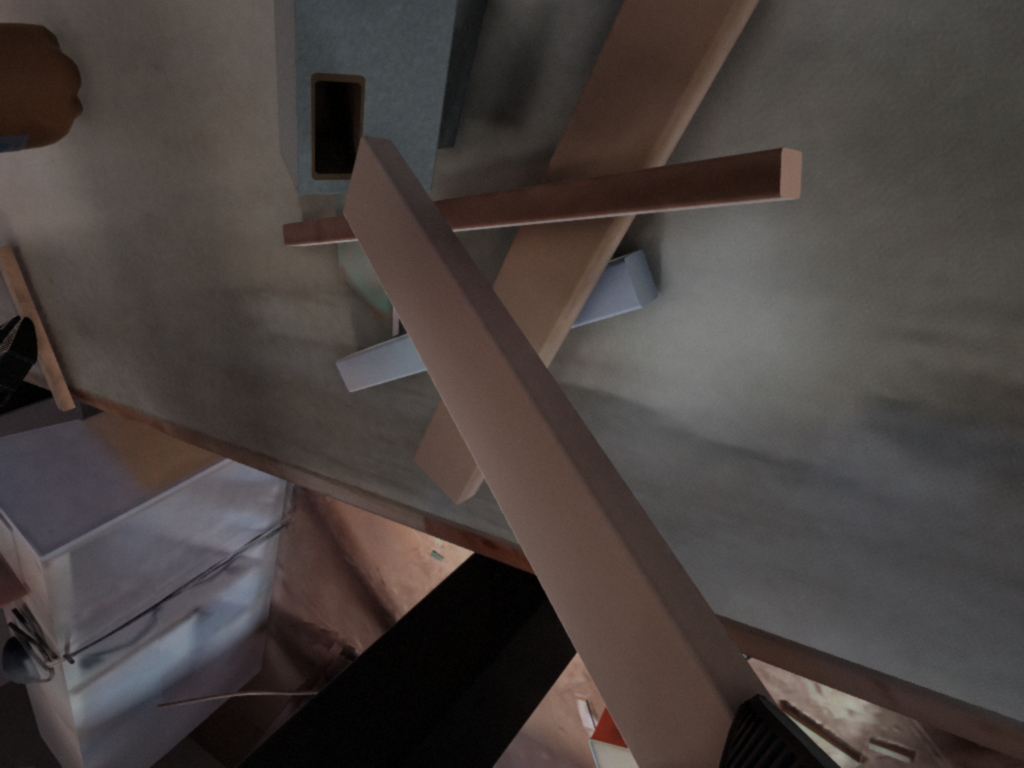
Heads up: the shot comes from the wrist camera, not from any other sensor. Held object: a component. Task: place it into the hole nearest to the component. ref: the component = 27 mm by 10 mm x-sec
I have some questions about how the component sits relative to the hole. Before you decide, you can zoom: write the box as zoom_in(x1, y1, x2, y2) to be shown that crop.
zoom_in(220, 0, 600, 380)
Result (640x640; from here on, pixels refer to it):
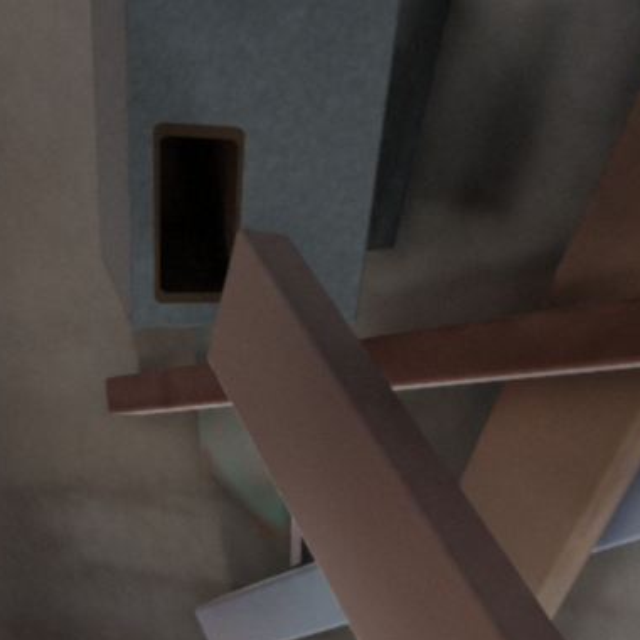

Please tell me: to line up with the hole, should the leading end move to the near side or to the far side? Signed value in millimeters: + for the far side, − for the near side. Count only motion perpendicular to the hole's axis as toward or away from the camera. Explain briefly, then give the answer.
Leading end at (247, 299), hole at (198, 219)
Gap along the axis ≈ 33.8 mm
Pushed straight in, it lands at (199, 217)
Its miss has a component of 0.1 px to the near side
Scale that way ≈ 4.8 px/mm
Offset = 0.1 / 4.8 = 0.0 mm
So: 0.0

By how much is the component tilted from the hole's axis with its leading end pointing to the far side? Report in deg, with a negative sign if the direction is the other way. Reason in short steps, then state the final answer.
Leading end at (247, 299)
50 mm back along its center line: (346, 465)
If it were straight, that would be at (338, 457)
The difference has a component of 11.9 px to the far side
At about 4.81 px/mm, that's 11.9 / 4.81 = 2.5 mm
Its tail end leans asin(2.5 / 50) = 3° that way, so its leading end points to the near side
So: -3

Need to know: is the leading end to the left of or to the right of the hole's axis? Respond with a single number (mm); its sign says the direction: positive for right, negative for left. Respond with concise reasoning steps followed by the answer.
Leading end at (247, 299), hole at (198, 219)
Gap along the axis ≈ 33.8 mm
Pushed straight in, it lands at (199, 217)
Its miss has a component of 2.2 px right
Scale that way ≈ 4.88 px/mm
Offset = 2.2 / 4.88 = 0.5 mm
So: 0.5

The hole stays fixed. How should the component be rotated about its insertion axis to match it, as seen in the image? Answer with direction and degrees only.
counterclockwise 10 degrees

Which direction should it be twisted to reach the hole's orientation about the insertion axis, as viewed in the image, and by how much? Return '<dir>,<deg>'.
counterclockwise,10
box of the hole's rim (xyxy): [159, 135, 238, 292]
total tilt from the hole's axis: 3°
